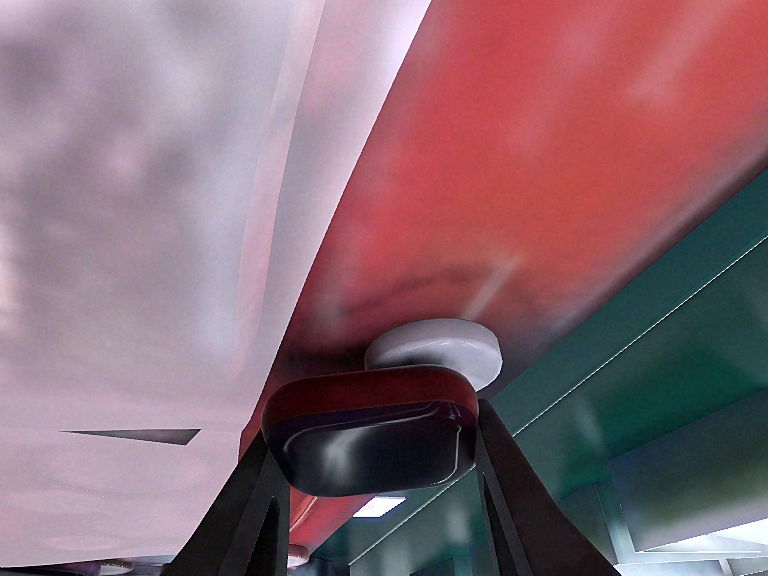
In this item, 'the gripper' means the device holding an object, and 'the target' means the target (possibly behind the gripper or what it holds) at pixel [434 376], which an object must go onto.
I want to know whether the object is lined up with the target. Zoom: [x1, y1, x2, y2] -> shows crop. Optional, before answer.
[260, 180, 630, 550]
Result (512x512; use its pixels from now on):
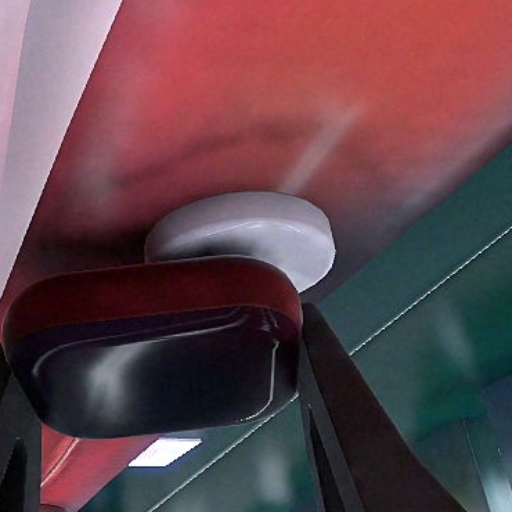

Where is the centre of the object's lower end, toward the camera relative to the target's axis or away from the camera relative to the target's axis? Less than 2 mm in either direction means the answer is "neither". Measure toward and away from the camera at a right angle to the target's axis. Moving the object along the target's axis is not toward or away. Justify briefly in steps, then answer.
Leading end at [156, 319], target at [241, 271]
Gap along the axis ≈ 3.9 mm
Pushed straight on, it lands at [155, 296]
Its miss has a component of 16.7 px away from the camera
Scale that way ≈ 2.69 px/mm
Offset = 16.7 / 2.69 = 6.2 mm
Final answer: Away

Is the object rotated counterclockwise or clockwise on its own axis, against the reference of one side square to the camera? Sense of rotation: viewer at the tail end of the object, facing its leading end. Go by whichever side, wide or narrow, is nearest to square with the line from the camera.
Counterclockwise

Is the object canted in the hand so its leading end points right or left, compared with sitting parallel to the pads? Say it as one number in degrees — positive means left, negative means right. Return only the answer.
1

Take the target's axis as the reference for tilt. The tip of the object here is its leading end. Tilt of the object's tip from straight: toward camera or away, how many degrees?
Away, 7°

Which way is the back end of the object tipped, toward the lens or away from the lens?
Toward the lens

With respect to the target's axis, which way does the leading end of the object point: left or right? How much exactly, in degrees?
0°

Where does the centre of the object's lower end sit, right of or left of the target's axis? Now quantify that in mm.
14.1 mm left

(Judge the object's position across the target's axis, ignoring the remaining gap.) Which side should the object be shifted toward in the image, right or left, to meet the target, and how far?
Right, 14.1 mm

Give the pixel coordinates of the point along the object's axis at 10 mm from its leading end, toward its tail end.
[160, 378]

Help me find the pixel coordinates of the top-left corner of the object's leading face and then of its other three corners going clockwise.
[5, 271], [281, 240], [278, 358], [58, 382]

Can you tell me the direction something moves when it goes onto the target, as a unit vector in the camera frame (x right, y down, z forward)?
[-0.07, -0.81, 0.59]

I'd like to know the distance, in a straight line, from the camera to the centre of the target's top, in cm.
11.5 cm

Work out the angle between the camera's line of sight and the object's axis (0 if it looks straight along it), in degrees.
60

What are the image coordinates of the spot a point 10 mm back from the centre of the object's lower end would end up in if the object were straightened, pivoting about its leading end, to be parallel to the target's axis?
[160, 381]

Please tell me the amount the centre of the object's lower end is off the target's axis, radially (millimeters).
15.4

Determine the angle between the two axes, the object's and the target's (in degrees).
7
